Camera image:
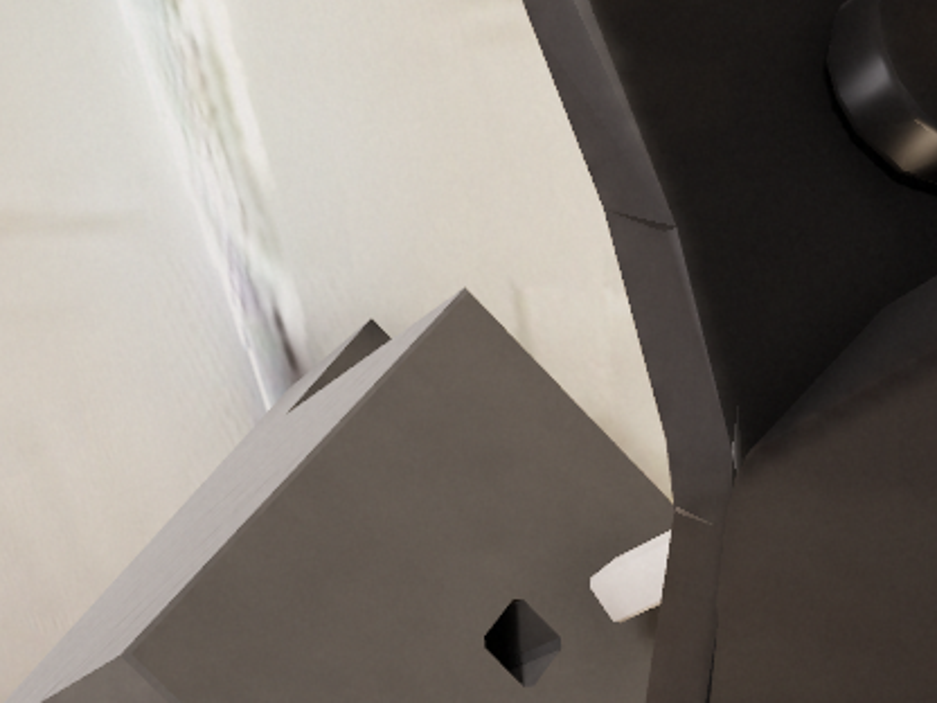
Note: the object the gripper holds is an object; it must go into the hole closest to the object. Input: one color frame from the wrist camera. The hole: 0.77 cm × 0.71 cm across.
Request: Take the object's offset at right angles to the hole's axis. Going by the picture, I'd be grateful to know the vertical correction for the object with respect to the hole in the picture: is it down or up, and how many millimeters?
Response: Down, 1.0 mm
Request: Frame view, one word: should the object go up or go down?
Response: down
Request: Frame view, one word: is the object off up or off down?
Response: up
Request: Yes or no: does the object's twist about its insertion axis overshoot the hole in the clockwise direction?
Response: Yes
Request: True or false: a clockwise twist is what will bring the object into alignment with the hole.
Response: False
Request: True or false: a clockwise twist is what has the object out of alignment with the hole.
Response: True
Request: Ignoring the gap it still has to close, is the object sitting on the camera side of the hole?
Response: No
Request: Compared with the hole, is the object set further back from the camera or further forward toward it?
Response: Further back
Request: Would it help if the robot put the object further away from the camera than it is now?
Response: No
